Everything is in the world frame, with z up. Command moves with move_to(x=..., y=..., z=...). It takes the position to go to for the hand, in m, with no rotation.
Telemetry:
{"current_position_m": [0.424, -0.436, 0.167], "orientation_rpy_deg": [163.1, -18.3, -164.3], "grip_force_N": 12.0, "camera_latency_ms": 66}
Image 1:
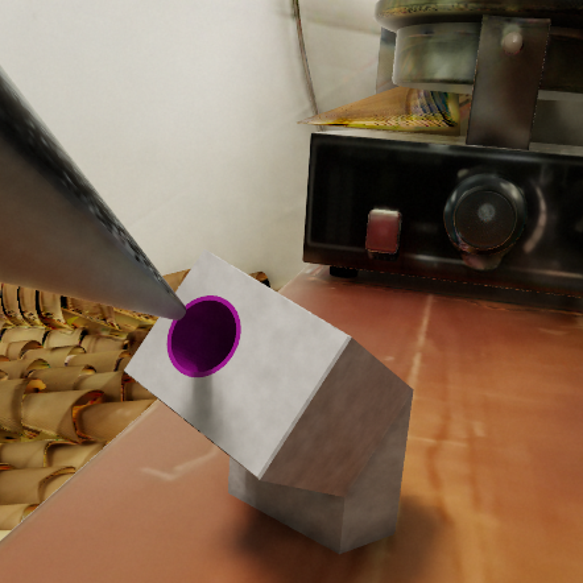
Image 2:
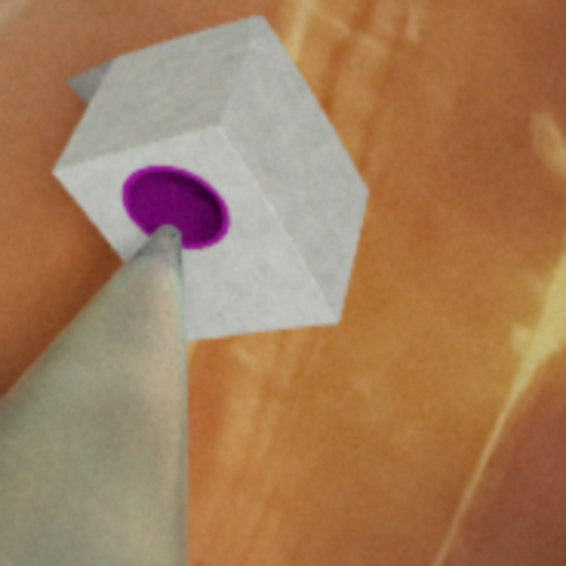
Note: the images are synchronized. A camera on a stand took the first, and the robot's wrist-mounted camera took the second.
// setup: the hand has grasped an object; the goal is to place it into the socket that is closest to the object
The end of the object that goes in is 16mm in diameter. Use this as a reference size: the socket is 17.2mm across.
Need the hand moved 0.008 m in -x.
move_to(x=0.416, y=-0.436, z=0.167)
